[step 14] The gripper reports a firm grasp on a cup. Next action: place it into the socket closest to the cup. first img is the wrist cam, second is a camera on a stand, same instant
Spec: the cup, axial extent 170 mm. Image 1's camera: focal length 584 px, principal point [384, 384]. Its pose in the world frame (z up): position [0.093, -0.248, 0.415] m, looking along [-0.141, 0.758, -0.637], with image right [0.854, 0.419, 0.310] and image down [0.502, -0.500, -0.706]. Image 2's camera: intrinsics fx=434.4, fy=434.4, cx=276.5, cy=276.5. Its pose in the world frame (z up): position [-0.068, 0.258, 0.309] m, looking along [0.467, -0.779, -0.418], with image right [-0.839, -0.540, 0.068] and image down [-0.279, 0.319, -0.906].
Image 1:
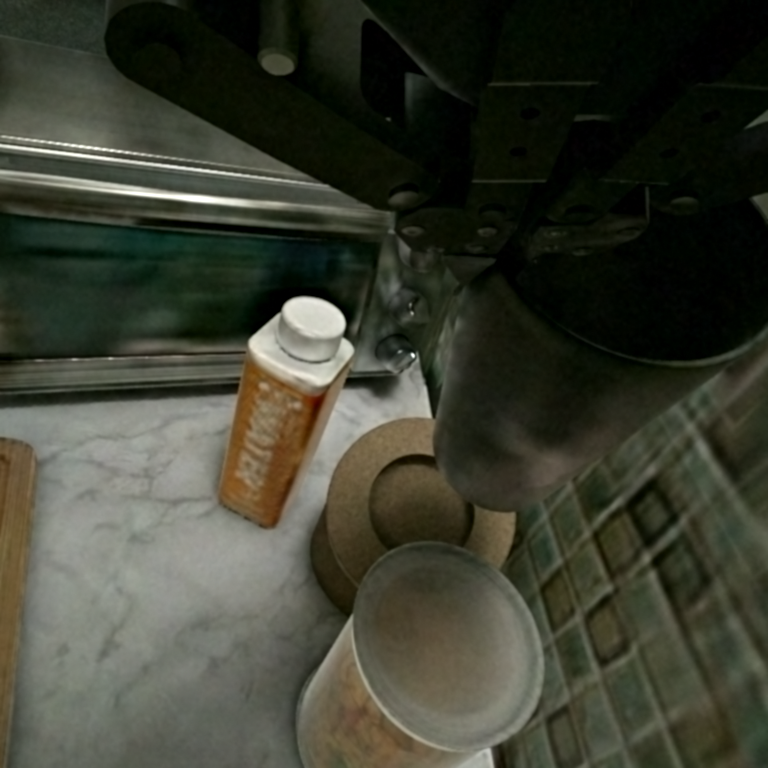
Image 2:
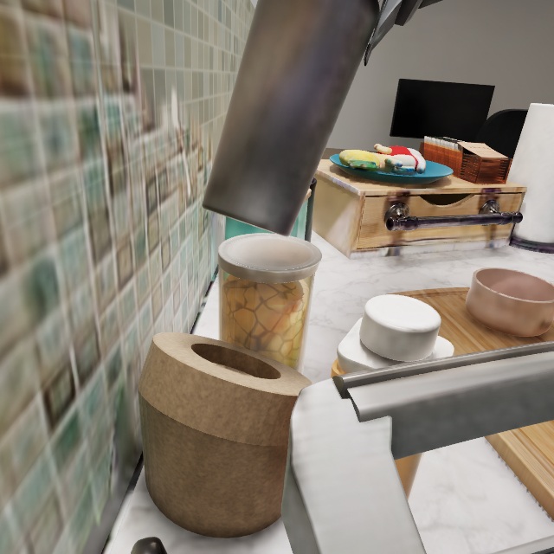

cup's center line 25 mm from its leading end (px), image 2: [255, 191]
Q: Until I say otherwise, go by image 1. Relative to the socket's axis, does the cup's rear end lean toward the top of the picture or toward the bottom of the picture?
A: up
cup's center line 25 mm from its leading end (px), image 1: [507, 430]
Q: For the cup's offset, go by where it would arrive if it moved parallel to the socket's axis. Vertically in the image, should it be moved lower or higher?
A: Lower
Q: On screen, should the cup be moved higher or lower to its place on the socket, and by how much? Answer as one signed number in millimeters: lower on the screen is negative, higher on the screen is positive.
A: -13 mm
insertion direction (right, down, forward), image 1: [-0.07, 0.38, 0.92]
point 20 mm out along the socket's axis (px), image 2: [244, 336]
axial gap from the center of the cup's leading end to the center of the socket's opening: 104 mm
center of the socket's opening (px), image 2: [236, 360]
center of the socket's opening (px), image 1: [421, 507]
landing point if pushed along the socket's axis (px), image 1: [459, 489]
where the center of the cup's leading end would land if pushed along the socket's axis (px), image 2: [201, 352]
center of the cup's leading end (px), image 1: [495, 448]
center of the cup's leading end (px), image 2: [245, 222]
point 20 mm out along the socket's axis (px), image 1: [425, 501]
